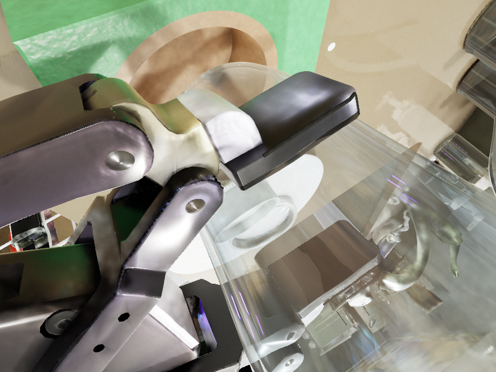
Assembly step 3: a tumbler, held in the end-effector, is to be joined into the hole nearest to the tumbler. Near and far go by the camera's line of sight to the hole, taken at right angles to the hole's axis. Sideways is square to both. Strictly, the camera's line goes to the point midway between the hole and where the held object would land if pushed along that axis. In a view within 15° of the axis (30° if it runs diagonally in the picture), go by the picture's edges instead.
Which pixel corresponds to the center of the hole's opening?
(200, 101)
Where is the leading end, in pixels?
(233, 128)
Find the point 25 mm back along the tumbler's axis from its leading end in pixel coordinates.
(256, 154)
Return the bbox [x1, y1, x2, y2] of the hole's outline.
[120, 26, 266, 157]
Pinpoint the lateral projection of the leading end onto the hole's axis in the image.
(213, 118)
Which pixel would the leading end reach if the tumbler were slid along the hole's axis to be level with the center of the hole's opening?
(221, 111)
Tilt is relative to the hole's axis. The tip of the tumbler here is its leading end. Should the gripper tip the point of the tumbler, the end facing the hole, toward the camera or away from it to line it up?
Toward the camera
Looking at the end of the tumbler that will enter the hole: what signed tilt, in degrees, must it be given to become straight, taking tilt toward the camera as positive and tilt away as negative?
21°
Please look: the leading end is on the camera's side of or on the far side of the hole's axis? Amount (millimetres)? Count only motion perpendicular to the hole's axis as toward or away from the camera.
14.9 mm to the far side
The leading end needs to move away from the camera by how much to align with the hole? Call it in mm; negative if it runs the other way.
-14.9
